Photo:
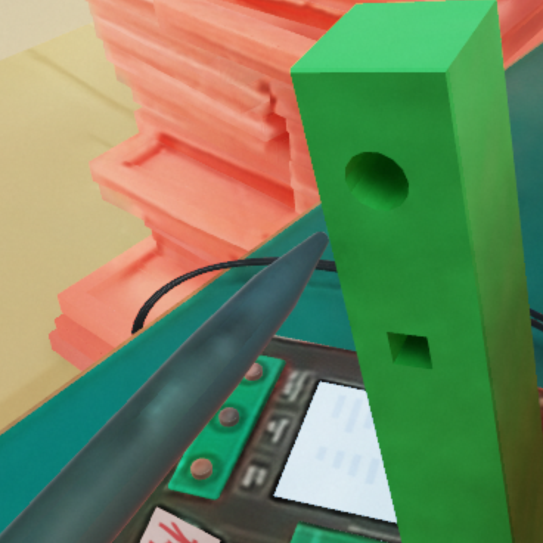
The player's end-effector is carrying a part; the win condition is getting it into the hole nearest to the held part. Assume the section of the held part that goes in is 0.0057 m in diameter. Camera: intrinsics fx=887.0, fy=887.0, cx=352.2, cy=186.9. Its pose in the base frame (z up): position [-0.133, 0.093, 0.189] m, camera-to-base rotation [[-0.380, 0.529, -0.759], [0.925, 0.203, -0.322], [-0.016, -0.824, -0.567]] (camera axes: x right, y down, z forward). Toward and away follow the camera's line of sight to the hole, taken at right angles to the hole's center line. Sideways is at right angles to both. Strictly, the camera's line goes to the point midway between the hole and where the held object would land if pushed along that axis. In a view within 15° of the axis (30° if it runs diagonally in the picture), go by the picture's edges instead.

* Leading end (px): [322, 237]
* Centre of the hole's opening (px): [376, 181]
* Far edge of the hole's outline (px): [361, 203]
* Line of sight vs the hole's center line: 39.5°
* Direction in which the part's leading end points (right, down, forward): [0.40, -0.44, 0.81]
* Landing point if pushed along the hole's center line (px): [345, 205]
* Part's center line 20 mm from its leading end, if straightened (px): [242, 349]
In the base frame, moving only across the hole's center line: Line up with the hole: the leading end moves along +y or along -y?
+y
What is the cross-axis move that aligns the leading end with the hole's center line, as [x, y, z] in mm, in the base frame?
[0.0, 4.1, 4.6]
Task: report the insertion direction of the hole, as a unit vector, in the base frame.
[-1.00, 0.00, 0.00]
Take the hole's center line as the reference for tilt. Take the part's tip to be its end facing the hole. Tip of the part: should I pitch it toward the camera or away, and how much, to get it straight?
Toward, 4.9°
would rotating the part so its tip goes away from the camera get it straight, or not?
no
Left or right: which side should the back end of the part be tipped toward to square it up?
Right
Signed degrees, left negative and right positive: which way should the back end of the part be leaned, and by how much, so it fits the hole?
+3.7°
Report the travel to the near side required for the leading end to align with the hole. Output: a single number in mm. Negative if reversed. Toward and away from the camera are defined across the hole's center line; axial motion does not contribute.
6
